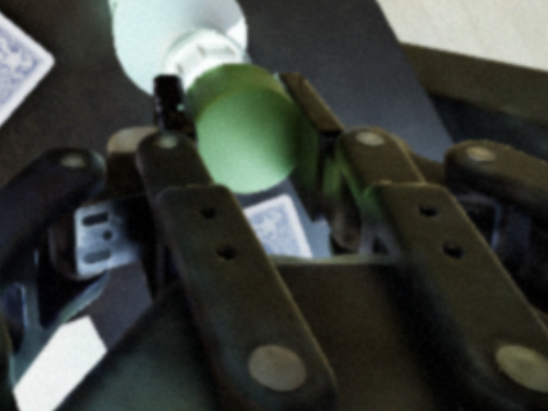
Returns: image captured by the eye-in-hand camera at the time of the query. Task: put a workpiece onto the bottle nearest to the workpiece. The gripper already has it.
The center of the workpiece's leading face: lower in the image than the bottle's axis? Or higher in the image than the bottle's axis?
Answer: Lower
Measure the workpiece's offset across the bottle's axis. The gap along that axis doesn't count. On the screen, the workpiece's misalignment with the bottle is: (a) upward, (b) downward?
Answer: (b) downward
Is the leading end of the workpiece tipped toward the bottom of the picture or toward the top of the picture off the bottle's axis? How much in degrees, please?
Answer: Up, 4.6°
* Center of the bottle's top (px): (218, 92)
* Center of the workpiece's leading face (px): (233, 113)
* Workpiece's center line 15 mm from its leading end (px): (245, 140)
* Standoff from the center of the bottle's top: 5.5 mm
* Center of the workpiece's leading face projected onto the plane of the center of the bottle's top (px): (228, 105)
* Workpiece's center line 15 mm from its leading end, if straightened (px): (248, 135)
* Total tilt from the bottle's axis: 5.2°
